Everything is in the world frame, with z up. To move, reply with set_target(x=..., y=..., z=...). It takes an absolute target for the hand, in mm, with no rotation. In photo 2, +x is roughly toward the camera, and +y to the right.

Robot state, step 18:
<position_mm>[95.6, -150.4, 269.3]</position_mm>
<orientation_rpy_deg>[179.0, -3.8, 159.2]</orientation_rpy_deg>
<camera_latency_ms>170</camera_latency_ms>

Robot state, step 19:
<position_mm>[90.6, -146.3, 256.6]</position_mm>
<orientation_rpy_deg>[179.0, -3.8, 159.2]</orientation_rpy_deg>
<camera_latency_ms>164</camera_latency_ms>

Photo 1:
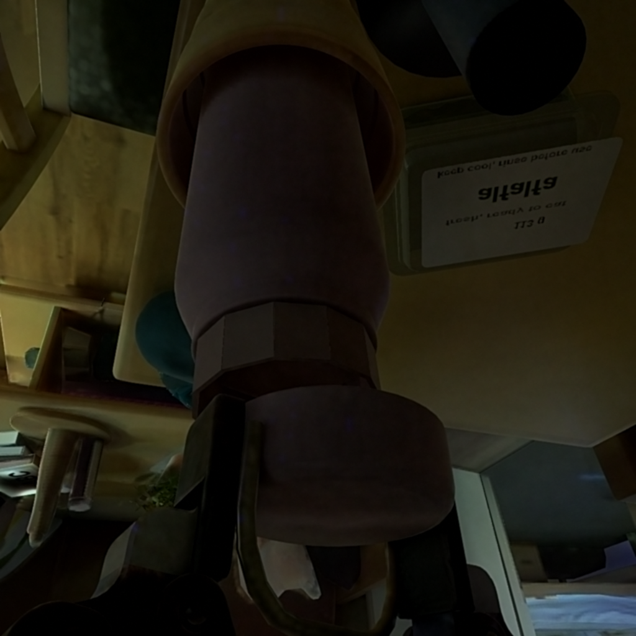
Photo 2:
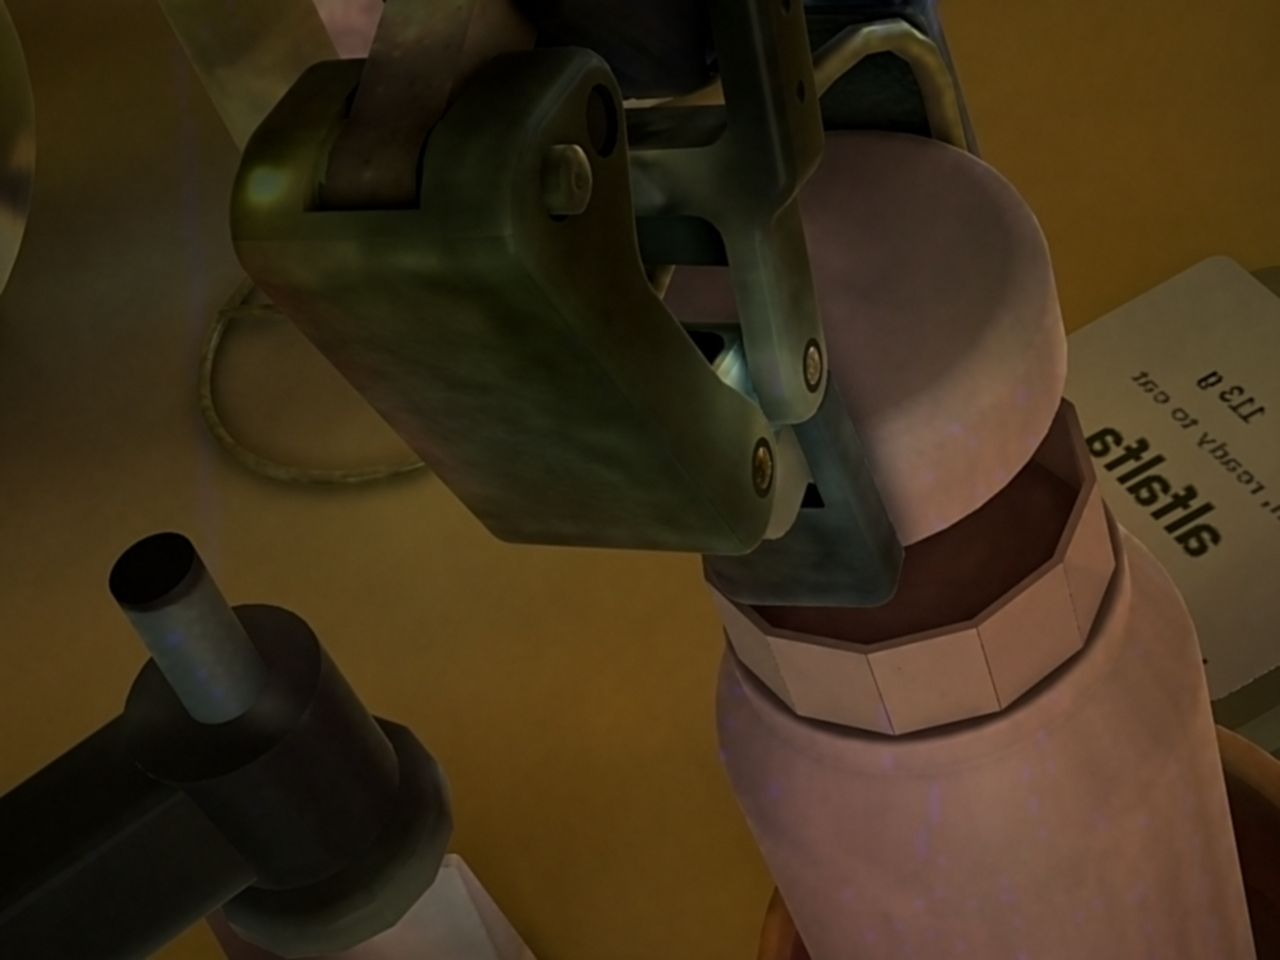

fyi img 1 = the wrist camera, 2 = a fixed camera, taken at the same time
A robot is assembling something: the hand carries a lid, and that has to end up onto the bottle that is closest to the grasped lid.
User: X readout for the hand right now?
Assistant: 90.6
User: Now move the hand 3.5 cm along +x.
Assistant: set_target(x=125.6, y=-146.3, z=256.6)
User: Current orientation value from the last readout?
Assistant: [179.0, -3.8, 159.2]
